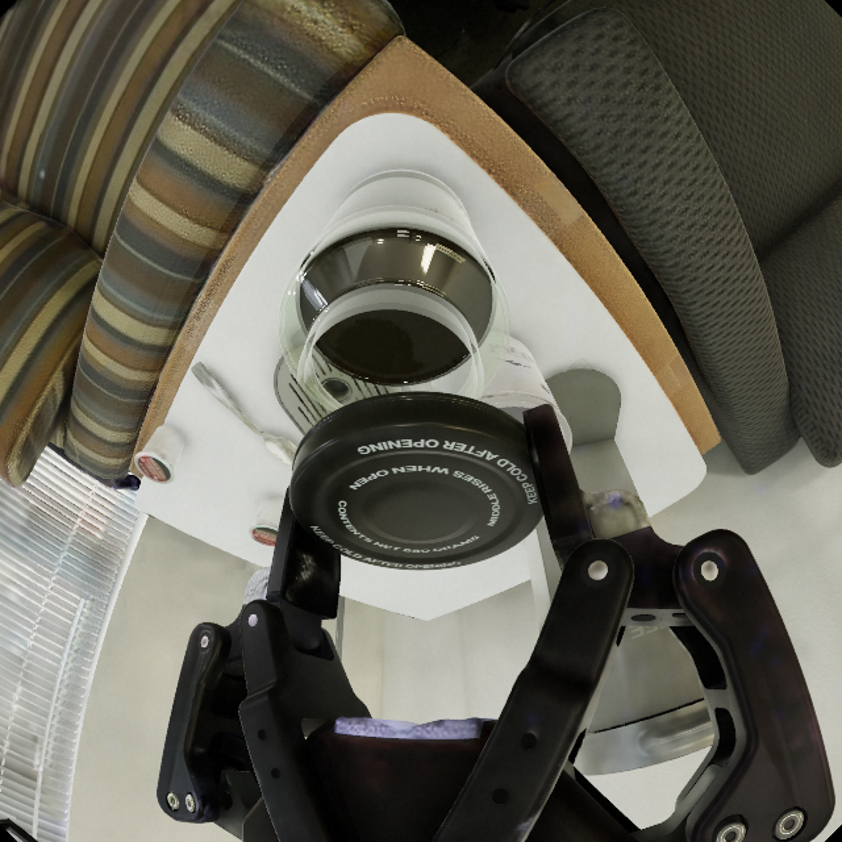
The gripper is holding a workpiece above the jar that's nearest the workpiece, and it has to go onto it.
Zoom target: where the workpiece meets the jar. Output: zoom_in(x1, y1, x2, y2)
zoom_in(200, 220, 590, 610)
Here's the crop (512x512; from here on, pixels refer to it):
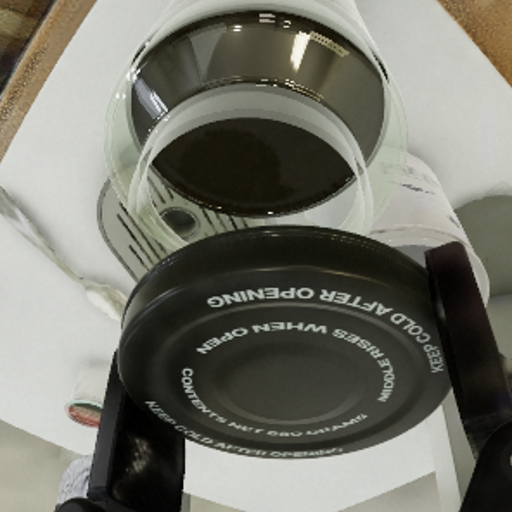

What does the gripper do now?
Shift the workpiece 9 mm to the left and 6 mm toward the viewer. Then push it straight on.
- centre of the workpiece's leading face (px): (288, 350)
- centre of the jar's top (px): (250, 220)
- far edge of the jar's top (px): (251, 305)
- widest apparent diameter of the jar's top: 246 px
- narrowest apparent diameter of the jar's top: 195 px
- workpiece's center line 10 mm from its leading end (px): (288, 392)
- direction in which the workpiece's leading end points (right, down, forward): [0.00, -0.70, 0.71]
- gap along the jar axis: 35 mm
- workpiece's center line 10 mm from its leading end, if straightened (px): (289, 391)
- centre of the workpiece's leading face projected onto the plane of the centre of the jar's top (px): (285, 238)
